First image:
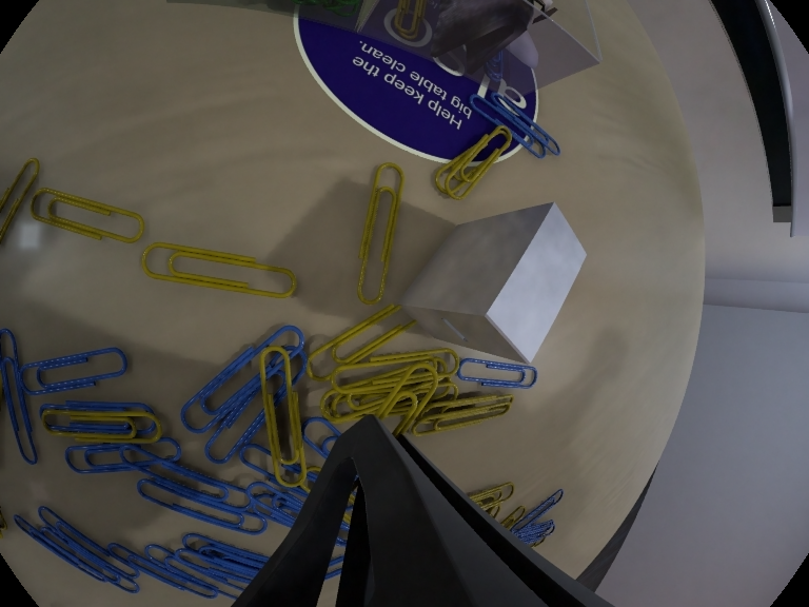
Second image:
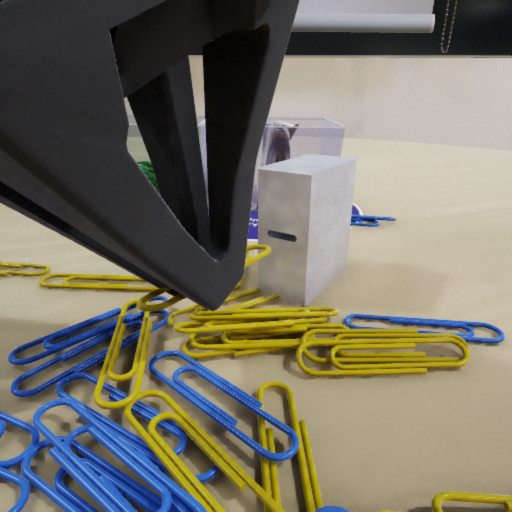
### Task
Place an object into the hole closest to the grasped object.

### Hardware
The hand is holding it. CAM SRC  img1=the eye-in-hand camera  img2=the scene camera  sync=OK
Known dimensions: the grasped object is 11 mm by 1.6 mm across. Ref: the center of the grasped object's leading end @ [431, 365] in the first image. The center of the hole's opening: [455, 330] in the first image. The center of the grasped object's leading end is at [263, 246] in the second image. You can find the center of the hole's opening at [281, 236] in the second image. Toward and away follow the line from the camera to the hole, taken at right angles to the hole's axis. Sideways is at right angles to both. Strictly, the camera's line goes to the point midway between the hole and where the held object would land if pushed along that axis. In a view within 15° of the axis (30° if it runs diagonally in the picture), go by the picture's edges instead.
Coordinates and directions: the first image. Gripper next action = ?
Twist the object 8° clockwise, as seen from its tail end. Then guide it straight in.
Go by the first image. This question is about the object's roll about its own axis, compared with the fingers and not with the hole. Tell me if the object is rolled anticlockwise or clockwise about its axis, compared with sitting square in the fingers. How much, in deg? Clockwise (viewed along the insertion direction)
Anticlockwise, 8°
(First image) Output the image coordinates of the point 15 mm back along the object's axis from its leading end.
[401, 408]
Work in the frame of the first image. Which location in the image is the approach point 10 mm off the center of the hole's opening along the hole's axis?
[436, 357]
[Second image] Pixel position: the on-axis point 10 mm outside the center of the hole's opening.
[266, 244]
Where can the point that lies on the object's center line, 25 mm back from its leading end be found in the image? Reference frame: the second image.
[214, 272]
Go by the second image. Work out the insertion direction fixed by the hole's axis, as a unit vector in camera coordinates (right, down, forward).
[0.55, -0.32, 0.77]
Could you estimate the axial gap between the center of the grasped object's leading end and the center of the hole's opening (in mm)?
13 mm
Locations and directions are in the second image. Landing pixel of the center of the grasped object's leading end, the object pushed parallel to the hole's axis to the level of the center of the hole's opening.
[282, 235]
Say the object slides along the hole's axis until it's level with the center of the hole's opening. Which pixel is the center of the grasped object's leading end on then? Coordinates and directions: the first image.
[456, 331]
